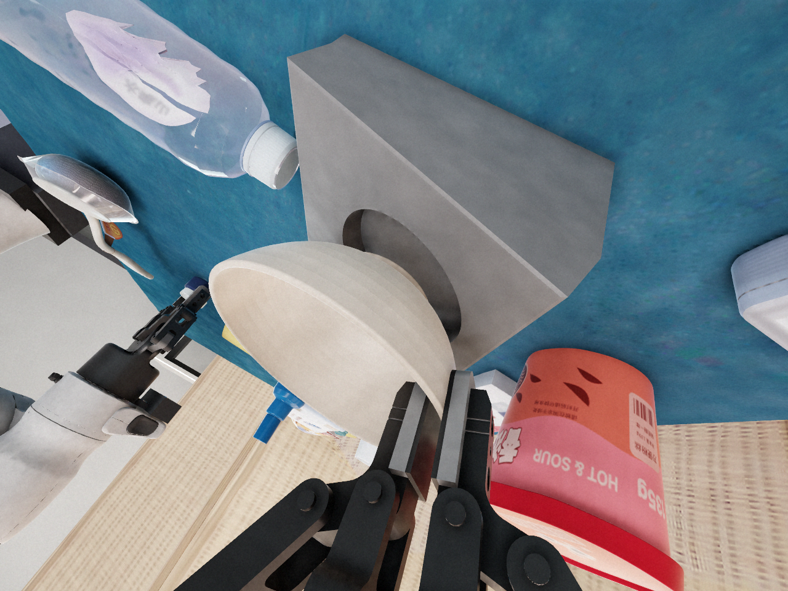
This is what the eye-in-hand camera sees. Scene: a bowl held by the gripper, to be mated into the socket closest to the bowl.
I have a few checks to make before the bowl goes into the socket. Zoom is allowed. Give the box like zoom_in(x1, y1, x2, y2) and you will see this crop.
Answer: zoom_in(270, 150, 530, 410)
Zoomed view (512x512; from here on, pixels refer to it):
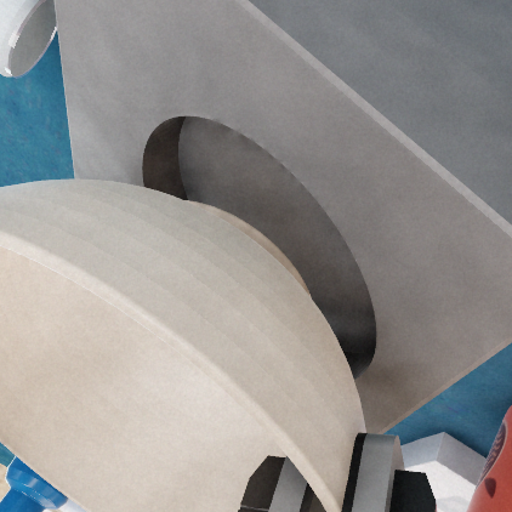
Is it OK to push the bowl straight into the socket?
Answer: Not yet. Tilt the bowl's rear end 10.8° toward the top of the picture and 11.5° further from the camera, pivoting on its leading end. Then push it straight in.
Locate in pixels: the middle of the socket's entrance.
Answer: (245, 259)
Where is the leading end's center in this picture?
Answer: (218, 285)
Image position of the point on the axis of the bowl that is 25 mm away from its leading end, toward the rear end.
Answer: (164, 352)
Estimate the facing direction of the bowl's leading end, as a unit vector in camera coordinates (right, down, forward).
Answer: [0.50, -0.65, 0.58]
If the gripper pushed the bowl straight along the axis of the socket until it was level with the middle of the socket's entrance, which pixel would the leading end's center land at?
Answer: (246, 263)
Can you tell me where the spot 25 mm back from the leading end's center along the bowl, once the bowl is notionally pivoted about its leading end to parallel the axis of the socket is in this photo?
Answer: (145, 342)
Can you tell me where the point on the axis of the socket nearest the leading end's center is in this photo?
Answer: (217, 281)
